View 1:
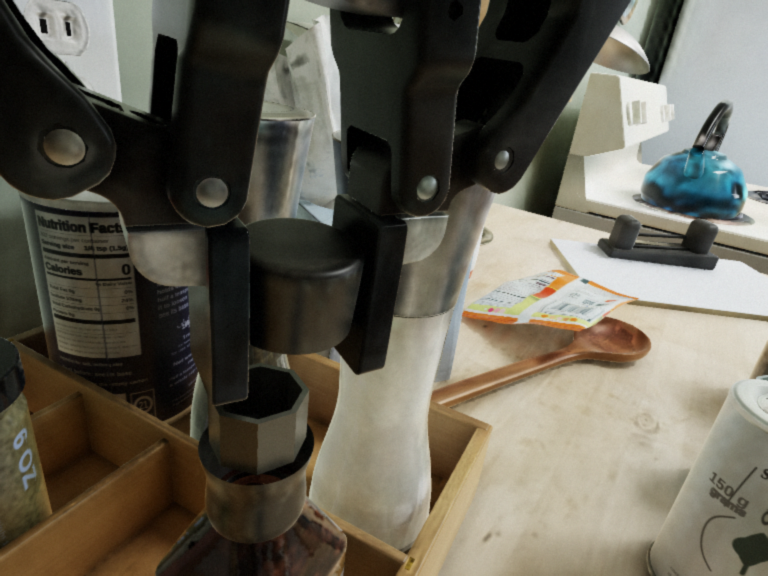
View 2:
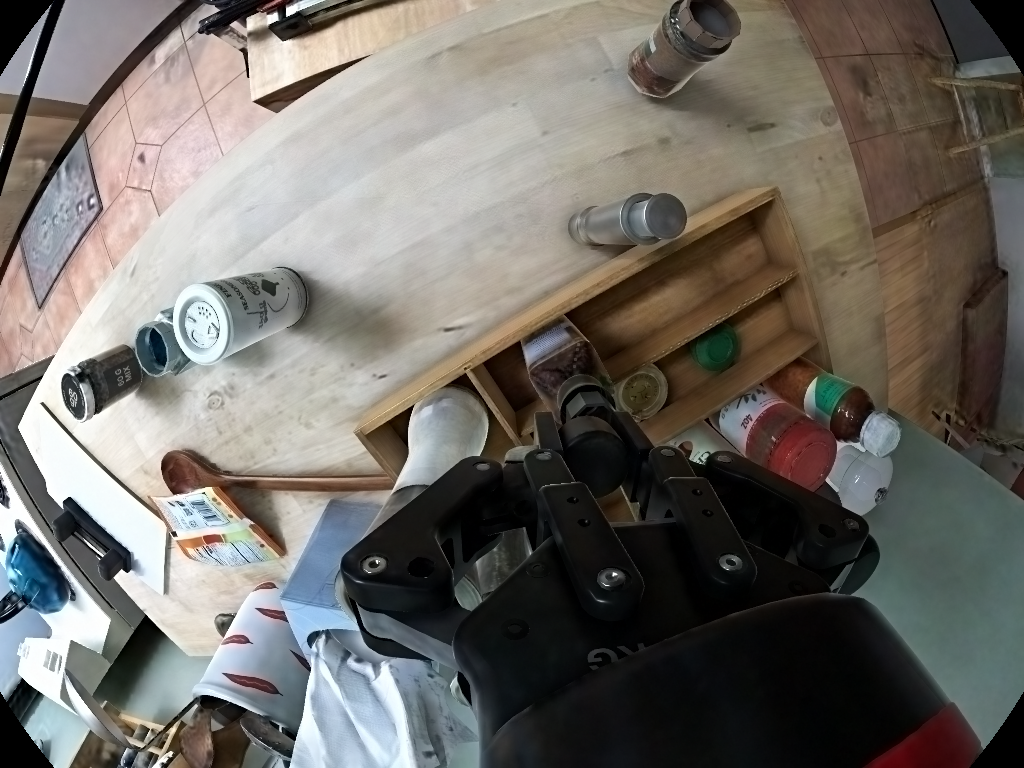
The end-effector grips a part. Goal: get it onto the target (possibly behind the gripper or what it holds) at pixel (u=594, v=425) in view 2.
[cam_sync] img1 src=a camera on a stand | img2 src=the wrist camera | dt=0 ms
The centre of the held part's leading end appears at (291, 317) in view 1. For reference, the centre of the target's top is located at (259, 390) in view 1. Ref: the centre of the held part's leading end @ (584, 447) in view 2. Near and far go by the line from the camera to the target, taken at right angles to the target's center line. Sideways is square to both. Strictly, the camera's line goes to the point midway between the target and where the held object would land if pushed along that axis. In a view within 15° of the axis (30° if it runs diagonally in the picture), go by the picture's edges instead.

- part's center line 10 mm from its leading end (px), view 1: (295, 278)
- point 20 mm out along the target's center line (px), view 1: (260, 312)
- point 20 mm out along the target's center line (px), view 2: (605, 447)
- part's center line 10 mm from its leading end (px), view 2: (589, 458)
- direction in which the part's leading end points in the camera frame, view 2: [-0.03, -0.24, 0.97]
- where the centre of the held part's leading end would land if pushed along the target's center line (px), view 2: (577, 429)
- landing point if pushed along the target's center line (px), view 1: (288, 379)
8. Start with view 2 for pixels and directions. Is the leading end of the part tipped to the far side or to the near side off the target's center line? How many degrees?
5.0° to the far side
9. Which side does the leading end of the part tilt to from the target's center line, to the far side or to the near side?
far side
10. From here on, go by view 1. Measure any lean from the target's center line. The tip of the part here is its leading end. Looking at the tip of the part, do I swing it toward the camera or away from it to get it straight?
Toward
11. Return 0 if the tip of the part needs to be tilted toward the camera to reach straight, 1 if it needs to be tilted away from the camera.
0
